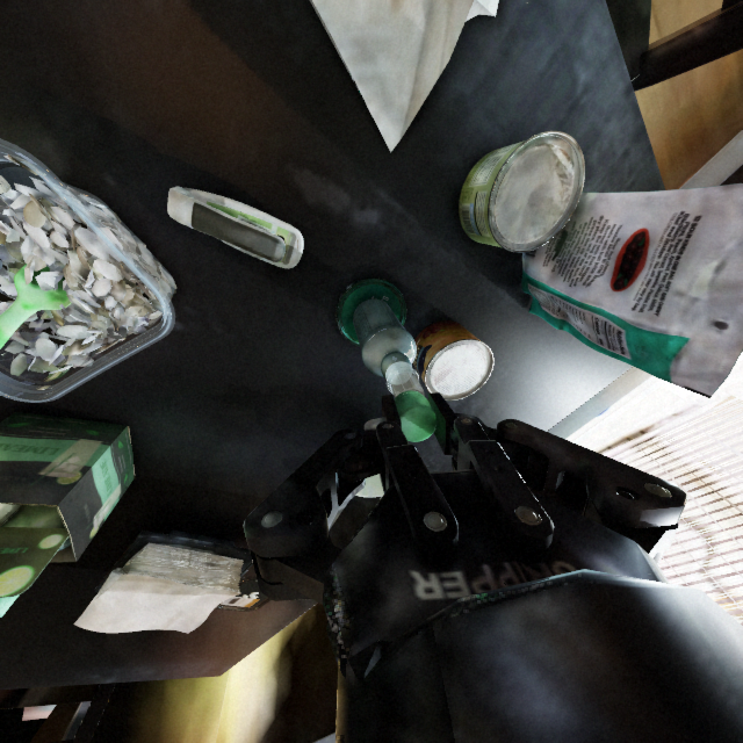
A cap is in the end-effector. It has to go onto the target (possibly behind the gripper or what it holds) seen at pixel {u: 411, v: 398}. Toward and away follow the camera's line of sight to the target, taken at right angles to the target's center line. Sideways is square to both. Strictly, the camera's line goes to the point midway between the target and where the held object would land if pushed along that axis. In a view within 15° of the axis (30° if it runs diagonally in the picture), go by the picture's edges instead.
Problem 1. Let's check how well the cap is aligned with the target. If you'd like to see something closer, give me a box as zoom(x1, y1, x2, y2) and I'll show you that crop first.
zoom(360, 360, 480, 480)
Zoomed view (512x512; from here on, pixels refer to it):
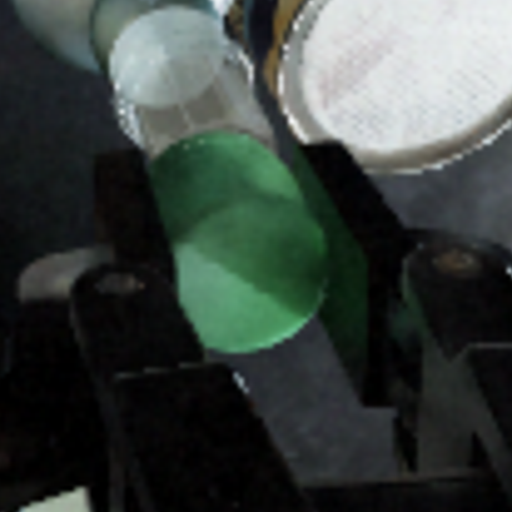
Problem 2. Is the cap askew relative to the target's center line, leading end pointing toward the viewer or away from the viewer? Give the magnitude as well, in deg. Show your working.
If it were straight, the cap would be seen about 44° from end-on
It's seen about 28° from end-on
Its tail end leans 44 - 28 = 16° toward the viewer, so its leading end points away from the viewer
Final answer: Away, 16°
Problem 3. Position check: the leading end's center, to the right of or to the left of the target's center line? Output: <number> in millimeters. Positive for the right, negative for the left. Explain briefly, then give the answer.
Leading end at (212, 204), target at (219, 166)
Gap along the axis ≈ 7.8 mm
Pushed straight on, it lands at (198, 173)
Its miss has a component of 22.1 px to the left
Scale that way ≈ 6.2 px/mm
Offset = 22.1 / 6.2 = 3.6 mm
Final answer: -3.6
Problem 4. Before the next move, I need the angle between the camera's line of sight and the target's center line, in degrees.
43°
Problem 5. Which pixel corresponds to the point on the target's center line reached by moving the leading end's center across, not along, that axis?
(234, 197)
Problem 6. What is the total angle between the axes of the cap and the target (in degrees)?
16°
